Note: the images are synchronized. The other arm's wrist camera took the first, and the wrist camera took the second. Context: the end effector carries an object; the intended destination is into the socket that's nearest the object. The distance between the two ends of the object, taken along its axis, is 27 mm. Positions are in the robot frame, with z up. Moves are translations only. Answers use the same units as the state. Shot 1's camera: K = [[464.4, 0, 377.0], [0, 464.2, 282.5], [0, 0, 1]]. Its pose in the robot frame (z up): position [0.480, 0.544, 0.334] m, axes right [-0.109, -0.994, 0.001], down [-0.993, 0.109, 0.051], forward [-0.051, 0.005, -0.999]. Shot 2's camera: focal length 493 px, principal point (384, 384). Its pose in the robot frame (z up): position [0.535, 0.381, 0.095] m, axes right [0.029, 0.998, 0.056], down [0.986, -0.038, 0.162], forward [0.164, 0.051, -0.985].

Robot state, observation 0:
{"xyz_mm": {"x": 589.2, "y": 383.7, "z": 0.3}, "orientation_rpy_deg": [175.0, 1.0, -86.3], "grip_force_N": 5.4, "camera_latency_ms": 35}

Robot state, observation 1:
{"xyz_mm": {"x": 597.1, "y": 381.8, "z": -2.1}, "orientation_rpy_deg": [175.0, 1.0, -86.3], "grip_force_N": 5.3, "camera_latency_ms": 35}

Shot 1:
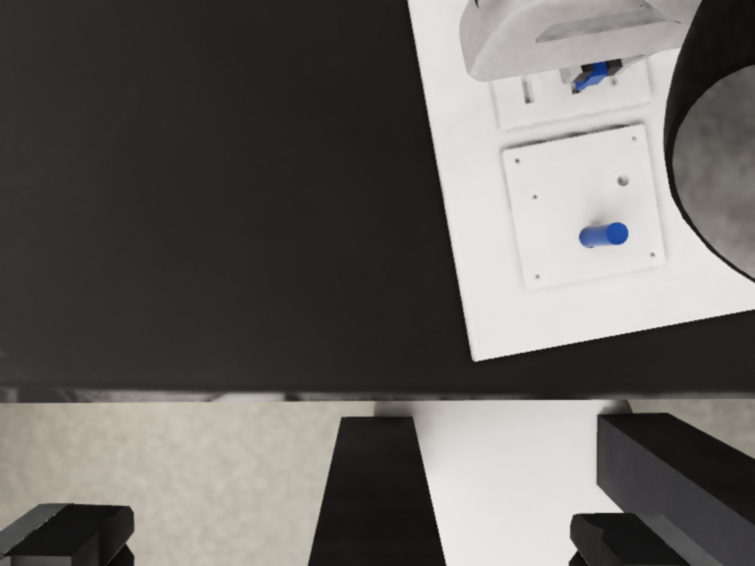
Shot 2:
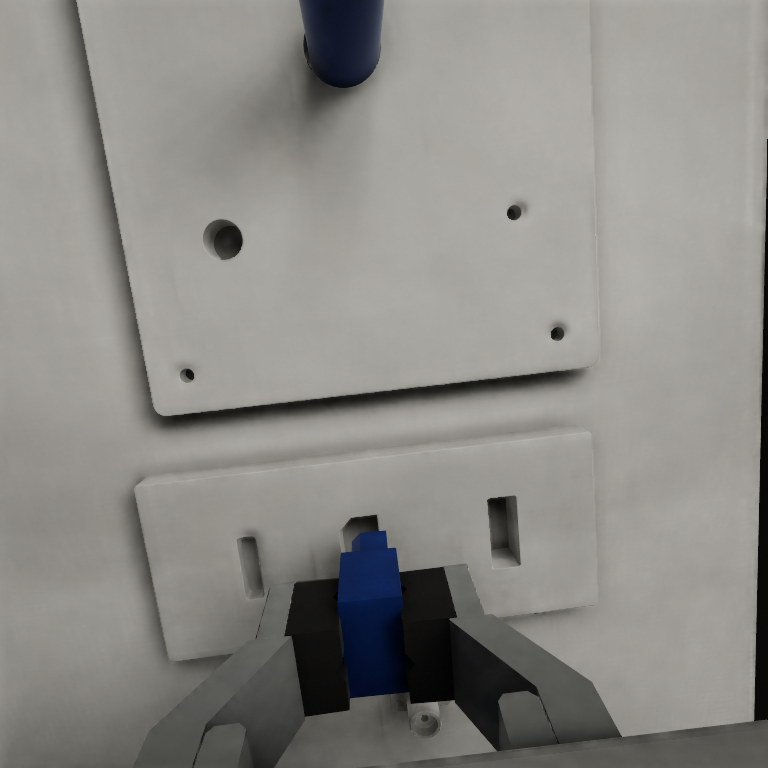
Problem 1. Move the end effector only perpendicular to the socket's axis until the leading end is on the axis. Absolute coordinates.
{"x": 599.2, "y": 379.4, "z": -2.1}
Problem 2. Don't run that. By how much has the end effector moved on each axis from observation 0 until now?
{"x": 7.9, "y": -1.9, "z": -2.4}
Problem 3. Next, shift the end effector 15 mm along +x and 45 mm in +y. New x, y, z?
{"x": 612.1, "y": 426.8, "z": -2.1}
